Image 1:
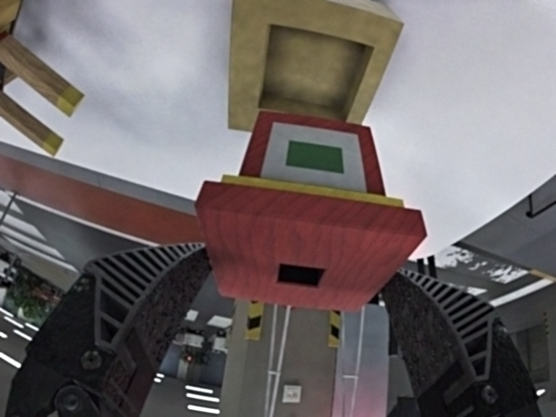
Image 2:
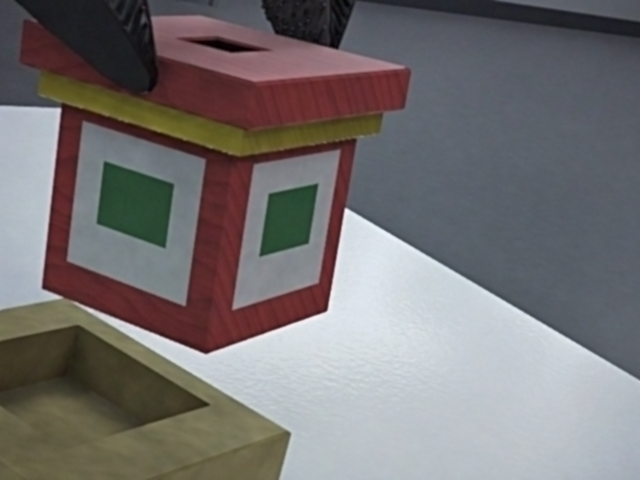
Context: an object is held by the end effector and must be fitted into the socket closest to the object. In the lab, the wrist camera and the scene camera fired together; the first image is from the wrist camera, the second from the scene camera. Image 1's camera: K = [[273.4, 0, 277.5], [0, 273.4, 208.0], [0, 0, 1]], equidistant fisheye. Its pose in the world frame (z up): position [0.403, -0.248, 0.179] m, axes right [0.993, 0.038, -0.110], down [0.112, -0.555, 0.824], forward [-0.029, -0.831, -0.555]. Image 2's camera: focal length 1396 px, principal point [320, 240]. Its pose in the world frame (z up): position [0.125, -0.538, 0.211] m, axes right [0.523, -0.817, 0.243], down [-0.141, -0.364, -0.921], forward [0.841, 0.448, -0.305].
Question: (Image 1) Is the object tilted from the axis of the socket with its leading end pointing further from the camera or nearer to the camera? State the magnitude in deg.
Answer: further, 6°

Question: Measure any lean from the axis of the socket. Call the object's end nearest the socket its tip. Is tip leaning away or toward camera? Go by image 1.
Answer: away

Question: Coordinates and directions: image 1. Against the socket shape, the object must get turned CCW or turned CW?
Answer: CW

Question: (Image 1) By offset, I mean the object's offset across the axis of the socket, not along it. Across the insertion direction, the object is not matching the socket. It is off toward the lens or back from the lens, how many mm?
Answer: Back from the lens, 29.5 mm.

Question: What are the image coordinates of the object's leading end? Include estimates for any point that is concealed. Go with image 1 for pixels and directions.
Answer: [308, 159]

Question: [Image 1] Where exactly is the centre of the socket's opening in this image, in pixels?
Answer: [311, 77]

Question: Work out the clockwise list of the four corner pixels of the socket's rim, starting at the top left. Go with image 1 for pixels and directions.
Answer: [267, 23], [374, 46], [344, 124], [257, 108]

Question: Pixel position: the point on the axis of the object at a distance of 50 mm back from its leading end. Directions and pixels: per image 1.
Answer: [303, 237]

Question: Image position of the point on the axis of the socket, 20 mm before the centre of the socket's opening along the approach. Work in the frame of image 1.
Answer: [310, 96]

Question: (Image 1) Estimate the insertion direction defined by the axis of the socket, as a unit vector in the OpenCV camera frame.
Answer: [0.11, -0.82, 0.56]

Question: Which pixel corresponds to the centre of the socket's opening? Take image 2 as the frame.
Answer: [72, 380]

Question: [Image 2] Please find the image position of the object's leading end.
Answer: [187, 301]

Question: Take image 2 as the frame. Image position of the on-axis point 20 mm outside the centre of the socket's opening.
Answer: [85, 315]

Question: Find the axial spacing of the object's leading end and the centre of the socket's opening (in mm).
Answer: 36.2 mm

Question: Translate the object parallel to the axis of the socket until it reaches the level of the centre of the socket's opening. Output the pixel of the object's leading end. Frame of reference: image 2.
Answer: [159, 423]

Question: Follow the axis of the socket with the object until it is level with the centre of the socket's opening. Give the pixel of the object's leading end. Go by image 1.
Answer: [310, 118]

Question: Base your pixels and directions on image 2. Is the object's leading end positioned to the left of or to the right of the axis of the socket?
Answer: right

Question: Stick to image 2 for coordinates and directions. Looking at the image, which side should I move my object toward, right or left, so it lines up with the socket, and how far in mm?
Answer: Left, 25.5 mm
